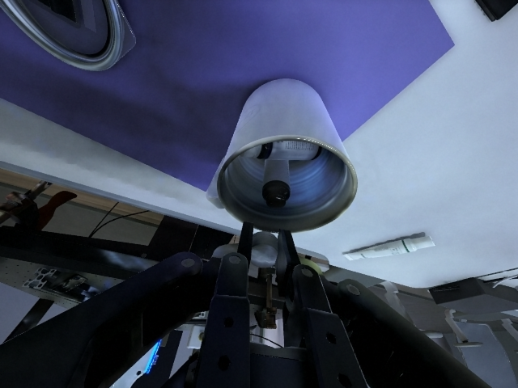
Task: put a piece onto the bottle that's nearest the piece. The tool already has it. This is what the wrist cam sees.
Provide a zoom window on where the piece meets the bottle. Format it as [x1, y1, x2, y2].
[210, 160, 330, 280]
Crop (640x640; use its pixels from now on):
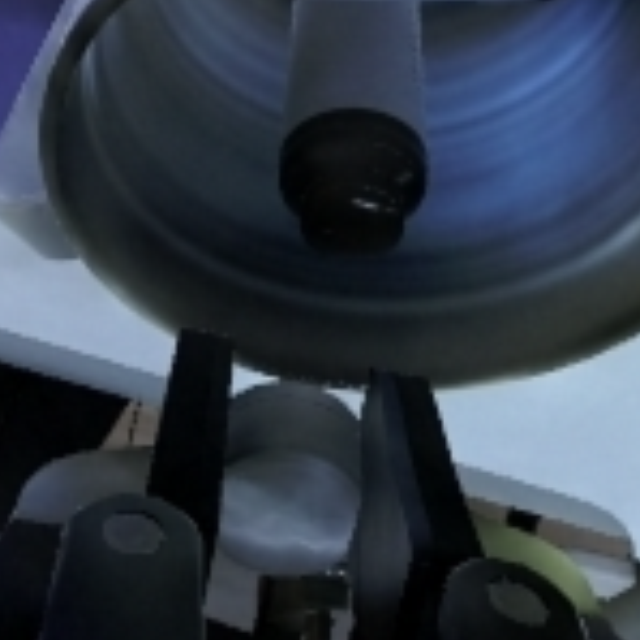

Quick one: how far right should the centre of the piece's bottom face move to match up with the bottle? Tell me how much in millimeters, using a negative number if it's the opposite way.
8.2

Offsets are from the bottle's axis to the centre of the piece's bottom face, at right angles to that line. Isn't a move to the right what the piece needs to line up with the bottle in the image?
Yes

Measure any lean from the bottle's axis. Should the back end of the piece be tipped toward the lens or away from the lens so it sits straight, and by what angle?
Away from the lens, 21°

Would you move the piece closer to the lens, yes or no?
Yes
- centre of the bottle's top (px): [351, 228]
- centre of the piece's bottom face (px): [285, 443]
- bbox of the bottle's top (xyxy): [299, 192, 404, 261]
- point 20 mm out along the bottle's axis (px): [349, 338]
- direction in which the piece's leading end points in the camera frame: [0.04, -0.43, 0.90]
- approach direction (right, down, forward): [0.08, -0.72, 0.68]
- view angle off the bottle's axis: 49 degrees

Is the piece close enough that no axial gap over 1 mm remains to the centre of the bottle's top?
no
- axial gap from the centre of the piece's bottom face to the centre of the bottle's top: 32.2 mm
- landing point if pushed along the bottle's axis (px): [298, 257]
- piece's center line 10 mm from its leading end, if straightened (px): [280, 514]
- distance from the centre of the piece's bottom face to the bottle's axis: 11.2 mm
